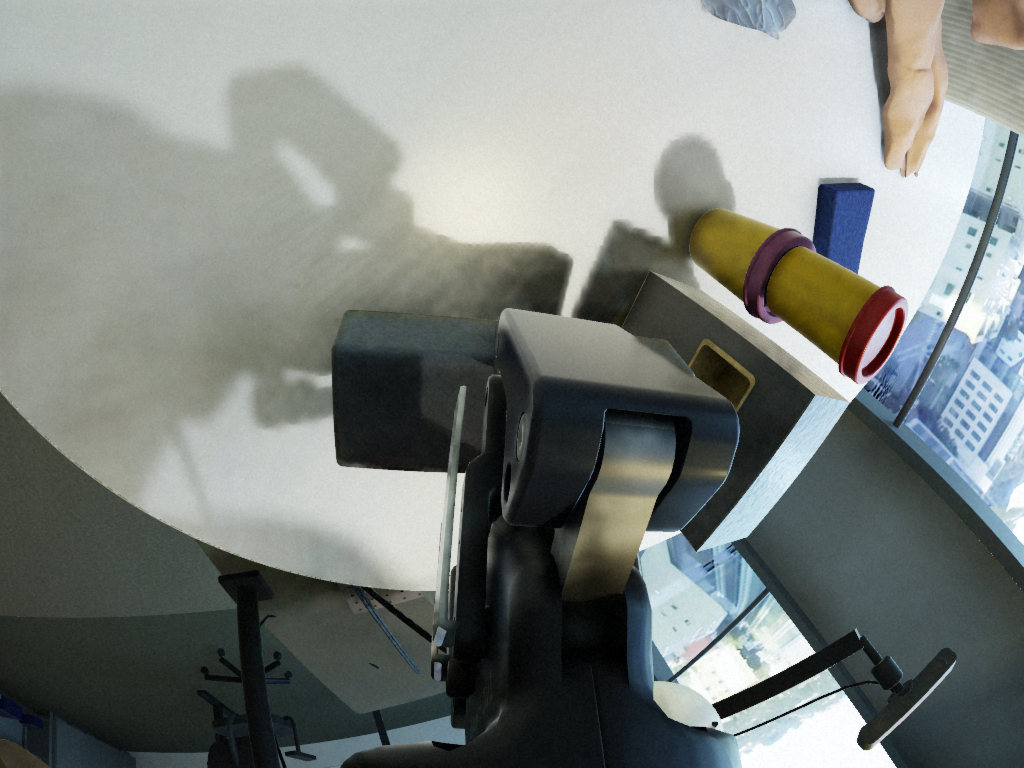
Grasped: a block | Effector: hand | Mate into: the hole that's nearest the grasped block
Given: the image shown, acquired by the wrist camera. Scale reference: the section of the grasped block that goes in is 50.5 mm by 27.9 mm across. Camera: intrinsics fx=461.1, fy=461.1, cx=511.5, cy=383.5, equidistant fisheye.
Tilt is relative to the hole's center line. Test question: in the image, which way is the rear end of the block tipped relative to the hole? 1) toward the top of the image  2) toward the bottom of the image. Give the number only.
2
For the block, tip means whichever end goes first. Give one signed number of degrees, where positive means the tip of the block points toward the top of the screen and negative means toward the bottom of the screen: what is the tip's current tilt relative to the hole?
2
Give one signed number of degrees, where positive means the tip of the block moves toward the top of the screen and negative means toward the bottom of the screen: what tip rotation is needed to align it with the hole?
-2
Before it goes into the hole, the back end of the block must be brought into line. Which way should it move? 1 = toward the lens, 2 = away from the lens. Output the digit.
1
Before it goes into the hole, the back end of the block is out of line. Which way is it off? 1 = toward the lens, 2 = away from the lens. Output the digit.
2
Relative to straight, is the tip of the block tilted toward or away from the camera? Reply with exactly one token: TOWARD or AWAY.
TOWARD
